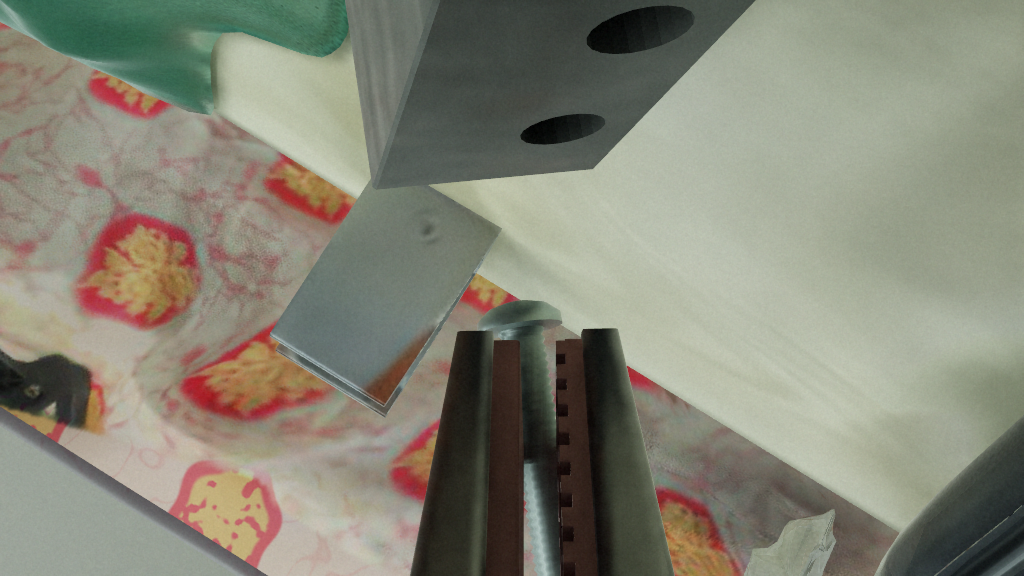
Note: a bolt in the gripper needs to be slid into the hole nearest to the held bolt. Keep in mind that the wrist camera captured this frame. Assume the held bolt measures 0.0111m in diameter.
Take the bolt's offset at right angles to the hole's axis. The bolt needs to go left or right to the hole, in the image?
Right

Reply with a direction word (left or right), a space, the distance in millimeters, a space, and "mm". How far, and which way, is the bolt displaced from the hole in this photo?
left 10.2 mm

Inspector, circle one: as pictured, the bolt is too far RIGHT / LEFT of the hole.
Left

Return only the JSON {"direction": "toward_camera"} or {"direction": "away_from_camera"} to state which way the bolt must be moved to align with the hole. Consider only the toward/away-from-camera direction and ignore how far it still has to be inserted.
{"direction": "away_from_camera"}

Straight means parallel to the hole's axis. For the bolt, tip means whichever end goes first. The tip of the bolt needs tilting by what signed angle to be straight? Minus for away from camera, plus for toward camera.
+2°
